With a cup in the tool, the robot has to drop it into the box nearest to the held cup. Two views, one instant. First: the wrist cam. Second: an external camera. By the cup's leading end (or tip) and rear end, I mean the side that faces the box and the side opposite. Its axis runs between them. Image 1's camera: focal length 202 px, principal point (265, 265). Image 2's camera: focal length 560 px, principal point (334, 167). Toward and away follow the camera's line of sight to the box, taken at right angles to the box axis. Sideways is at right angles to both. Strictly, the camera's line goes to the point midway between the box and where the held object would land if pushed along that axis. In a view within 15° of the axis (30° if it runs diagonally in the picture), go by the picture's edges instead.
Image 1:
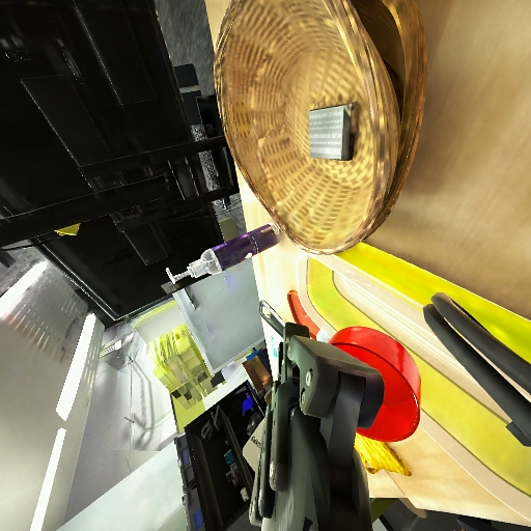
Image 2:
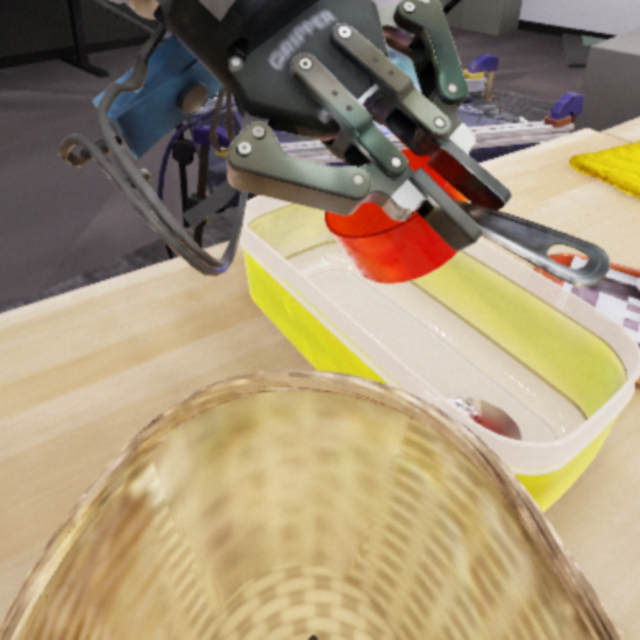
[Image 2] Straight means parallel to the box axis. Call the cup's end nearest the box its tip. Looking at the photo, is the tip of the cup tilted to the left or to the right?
To the right.
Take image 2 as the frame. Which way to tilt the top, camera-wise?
Away from the camera.
